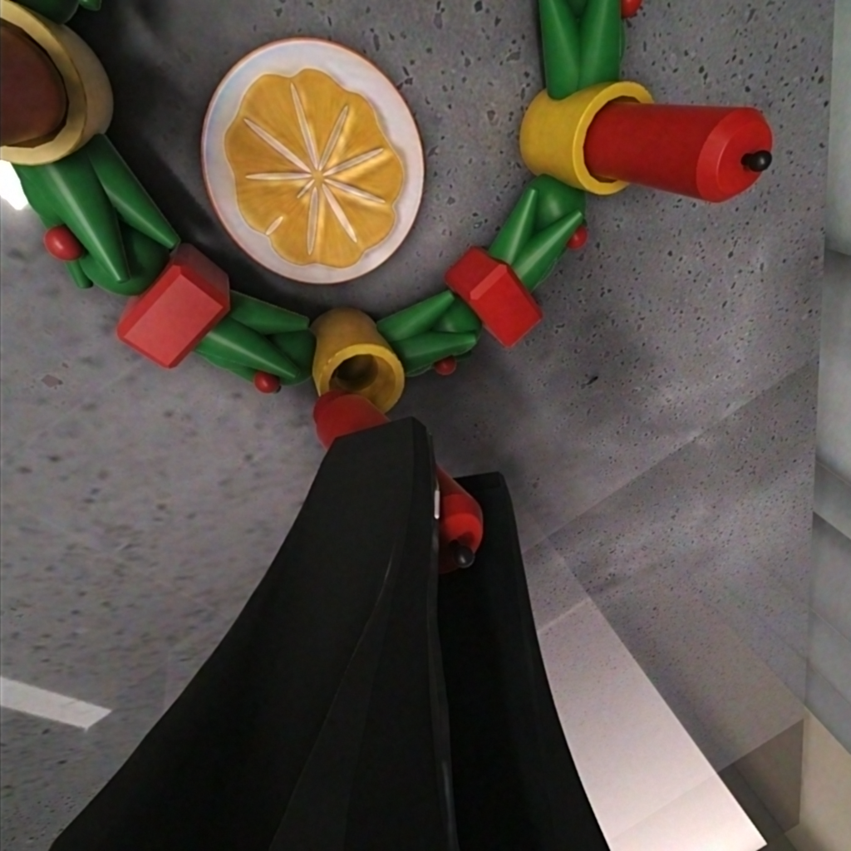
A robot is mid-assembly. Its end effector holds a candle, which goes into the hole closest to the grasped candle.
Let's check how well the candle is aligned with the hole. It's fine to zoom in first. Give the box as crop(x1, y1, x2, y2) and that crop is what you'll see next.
crop(200, 300, 410, 510)
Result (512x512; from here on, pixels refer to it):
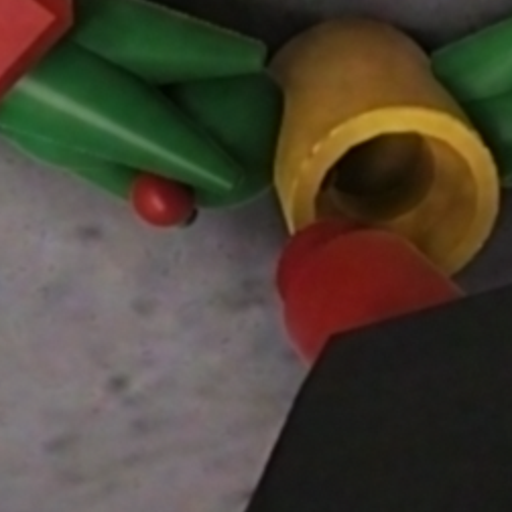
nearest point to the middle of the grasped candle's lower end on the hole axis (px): (405, 223)
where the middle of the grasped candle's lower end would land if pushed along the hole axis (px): (320, 247)
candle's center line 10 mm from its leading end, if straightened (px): (344, 314)
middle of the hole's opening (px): (397, 207)

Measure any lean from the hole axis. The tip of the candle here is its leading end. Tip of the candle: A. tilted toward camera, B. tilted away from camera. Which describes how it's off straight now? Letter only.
B

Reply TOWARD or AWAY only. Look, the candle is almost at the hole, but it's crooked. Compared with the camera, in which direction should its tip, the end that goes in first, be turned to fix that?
TOWARD
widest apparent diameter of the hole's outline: 166 px
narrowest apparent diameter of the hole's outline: 141 px

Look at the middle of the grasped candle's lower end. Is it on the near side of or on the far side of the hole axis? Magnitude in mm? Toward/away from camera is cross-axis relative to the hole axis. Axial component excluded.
far side, 1.2 mm

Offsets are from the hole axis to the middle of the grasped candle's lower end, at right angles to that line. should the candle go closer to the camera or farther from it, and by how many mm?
closer to the camera, 1.2 mm
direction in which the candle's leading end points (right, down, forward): [-0.47, -0.40, 0.78]

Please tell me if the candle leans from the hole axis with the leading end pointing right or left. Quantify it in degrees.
left, 11°

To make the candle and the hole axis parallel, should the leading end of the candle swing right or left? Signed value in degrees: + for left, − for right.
-11
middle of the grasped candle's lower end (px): (326, 265)
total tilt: 12°
